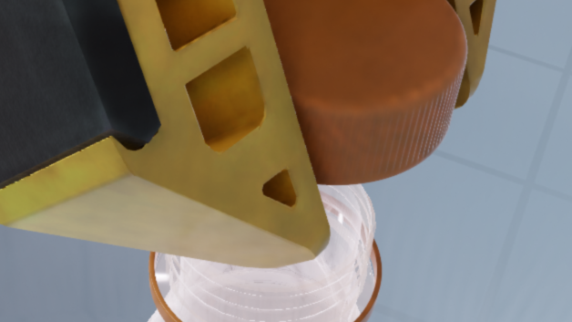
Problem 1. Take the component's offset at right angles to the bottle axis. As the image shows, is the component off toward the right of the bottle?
Yes
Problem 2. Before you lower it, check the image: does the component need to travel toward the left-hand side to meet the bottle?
Yes
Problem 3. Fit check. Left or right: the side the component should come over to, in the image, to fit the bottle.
Left
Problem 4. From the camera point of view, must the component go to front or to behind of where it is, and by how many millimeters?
To front, 2.2 mm
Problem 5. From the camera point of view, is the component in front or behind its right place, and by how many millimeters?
Behind, 2.2 mm
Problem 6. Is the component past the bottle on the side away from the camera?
Yes
